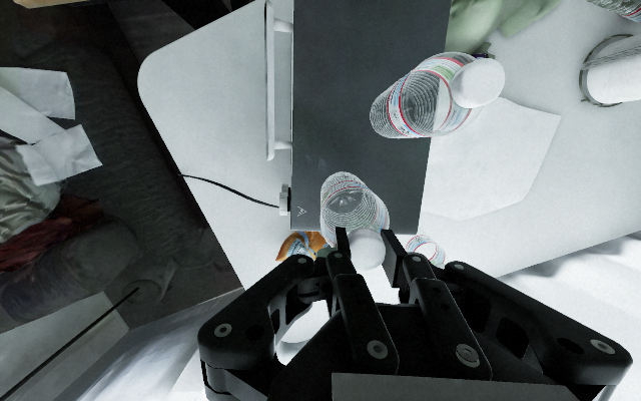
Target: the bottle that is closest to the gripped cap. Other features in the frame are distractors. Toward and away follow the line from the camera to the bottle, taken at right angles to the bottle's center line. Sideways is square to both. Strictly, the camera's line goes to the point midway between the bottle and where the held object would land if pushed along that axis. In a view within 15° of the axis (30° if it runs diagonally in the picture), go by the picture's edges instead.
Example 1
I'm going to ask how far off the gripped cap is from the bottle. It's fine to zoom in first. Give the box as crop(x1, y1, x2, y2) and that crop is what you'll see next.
crop(300, 180, 410, 290)
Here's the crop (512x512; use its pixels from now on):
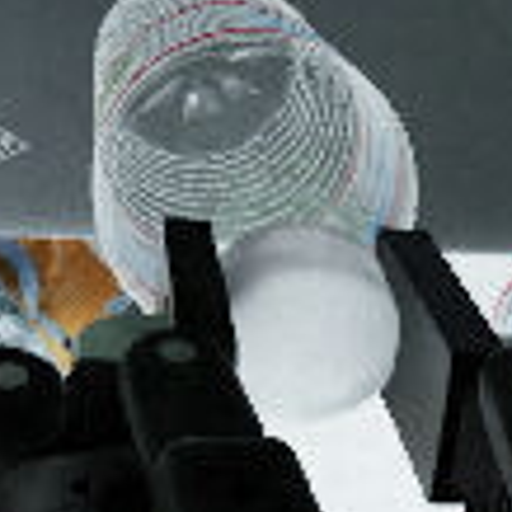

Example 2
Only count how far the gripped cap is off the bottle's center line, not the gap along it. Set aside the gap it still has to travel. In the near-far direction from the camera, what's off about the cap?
It's too near the camera.

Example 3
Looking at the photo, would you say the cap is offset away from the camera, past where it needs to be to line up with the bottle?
No

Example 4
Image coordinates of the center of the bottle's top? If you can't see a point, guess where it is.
(282, 267)

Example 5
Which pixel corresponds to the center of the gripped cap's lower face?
(292, 302)

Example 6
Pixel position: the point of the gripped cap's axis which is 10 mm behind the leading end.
(304, 344)

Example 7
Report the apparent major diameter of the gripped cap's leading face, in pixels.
190 px

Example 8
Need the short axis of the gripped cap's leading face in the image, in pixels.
156 px

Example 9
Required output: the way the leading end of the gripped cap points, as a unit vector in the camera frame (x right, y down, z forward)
[0.01, -0.40, 0.92]

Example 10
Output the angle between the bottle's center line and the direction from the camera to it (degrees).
24°

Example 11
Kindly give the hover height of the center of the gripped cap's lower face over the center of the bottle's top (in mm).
20 mm

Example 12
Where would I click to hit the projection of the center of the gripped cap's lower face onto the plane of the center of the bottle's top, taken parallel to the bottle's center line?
(272, 249)
